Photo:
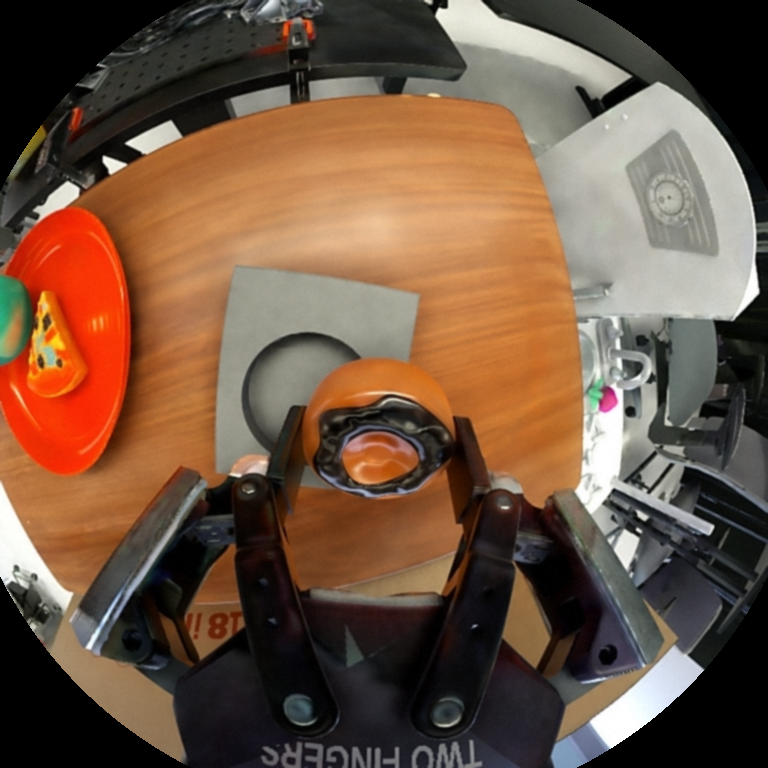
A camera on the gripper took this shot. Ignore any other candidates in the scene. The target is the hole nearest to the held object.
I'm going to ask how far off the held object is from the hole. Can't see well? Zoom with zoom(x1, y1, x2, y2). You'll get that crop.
zoom(100, 270, 560, 730)
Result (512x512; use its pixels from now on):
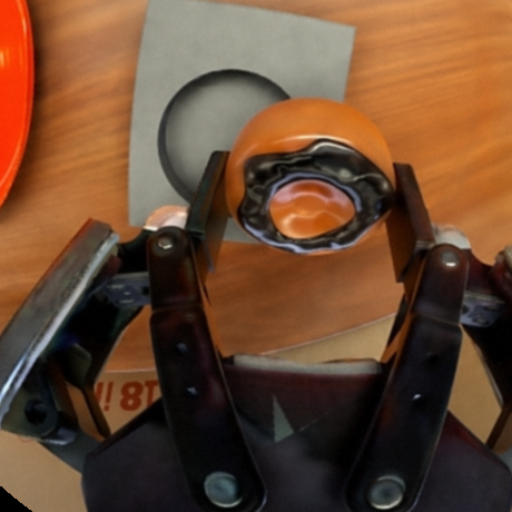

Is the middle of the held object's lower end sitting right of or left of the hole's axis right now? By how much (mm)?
Right, 30.9 mm

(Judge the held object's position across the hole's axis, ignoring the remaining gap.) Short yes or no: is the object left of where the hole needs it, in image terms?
No

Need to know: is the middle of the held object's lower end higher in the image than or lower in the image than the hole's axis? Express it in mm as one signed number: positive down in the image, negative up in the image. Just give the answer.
+3.9

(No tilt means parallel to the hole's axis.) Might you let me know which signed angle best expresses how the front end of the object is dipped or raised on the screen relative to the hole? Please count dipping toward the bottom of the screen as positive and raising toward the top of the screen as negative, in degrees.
-22°

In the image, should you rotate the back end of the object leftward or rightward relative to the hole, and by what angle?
Rightward, 11°

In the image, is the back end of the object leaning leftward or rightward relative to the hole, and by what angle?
Leftward, 11°
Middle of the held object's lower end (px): [310, 163]
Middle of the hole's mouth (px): [231, 147]
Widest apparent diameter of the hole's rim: 151 px
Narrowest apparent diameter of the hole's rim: 147 px
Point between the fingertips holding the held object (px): [310, 170]
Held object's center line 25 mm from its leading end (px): [308, 210]
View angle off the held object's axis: 38°
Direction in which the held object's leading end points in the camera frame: [0.01, -0.53, 0.85]

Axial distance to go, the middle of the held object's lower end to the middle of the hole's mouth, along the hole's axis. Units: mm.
Unclear when looking along the axis: about 7 to 22 mm. A look from the side would help.
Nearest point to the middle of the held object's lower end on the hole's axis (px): [229, 156]
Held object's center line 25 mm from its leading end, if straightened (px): [324, 184]
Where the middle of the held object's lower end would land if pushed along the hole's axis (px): [304, 153]
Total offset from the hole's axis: 31.1 mm
